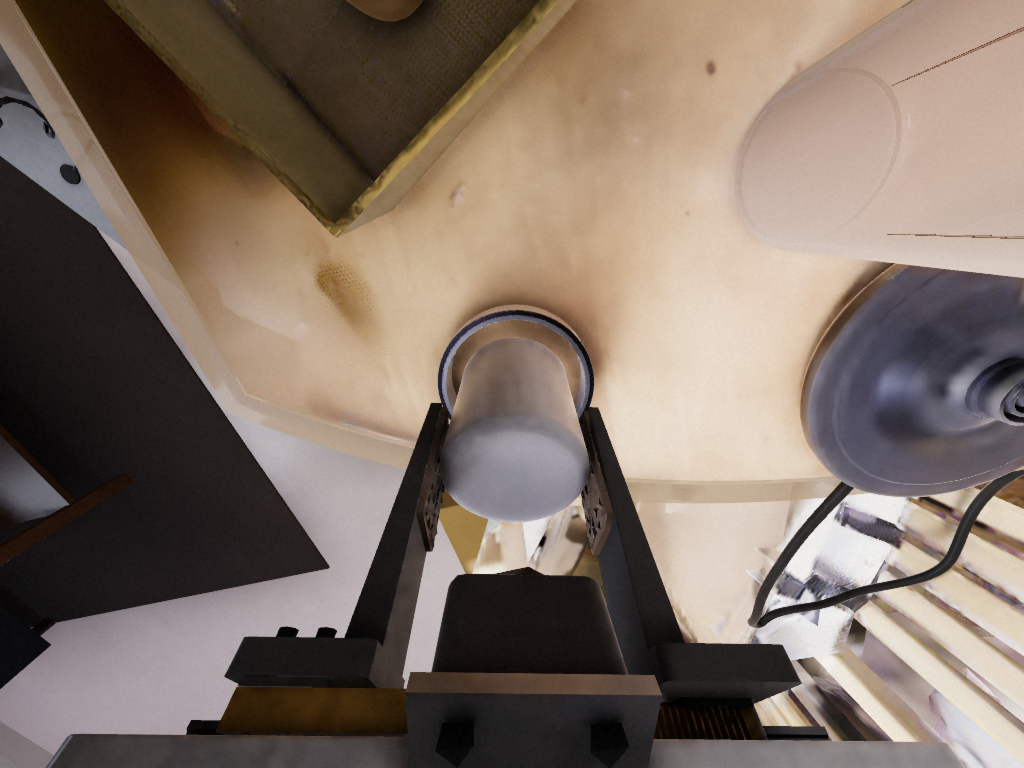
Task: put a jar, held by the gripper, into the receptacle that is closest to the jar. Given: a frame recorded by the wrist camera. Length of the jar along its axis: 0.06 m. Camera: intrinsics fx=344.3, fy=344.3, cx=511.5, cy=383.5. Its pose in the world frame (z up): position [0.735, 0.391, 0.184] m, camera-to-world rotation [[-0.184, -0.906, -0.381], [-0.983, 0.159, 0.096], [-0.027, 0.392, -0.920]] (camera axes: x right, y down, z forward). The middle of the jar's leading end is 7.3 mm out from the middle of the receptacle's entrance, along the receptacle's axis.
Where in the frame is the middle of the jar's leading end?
[514, 383]
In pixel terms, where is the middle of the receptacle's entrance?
[515, 388]
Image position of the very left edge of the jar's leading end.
[462, 381]
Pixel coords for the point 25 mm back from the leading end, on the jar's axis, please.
[514, 415]
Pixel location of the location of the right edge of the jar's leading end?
[566, 385]
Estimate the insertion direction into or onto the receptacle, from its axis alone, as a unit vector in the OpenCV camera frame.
[0.03, -0.39, 0.92]
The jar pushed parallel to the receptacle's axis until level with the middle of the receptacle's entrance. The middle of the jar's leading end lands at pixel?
[514, 377]
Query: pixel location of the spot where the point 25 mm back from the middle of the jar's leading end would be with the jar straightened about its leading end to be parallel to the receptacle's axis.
[513, 406]
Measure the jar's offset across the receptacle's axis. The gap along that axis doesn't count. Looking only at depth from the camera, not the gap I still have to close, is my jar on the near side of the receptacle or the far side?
It's on the near side.
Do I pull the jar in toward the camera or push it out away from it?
Push it out away from the camera, 6.0 mm.
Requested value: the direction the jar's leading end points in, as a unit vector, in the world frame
[0.17, -0.01, -0.98]
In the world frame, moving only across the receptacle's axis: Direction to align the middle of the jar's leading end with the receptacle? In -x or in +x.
-x
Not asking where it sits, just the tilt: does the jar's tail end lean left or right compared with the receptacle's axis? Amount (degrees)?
1 degree right
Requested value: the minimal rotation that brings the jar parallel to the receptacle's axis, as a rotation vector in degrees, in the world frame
[1, 10, 0]
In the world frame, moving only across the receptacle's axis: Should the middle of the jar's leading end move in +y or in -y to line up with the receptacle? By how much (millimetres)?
0.8 mm +y
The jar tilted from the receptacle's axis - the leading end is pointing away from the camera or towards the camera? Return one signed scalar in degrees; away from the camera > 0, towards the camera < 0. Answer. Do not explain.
-10
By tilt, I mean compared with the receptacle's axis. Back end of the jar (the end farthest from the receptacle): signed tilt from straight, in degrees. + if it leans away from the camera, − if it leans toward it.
10°
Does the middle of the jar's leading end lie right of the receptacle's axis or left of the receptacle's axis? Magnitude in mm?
0.6 mm left
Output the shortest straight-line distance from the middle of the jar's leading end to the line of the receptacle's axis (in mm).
6.0
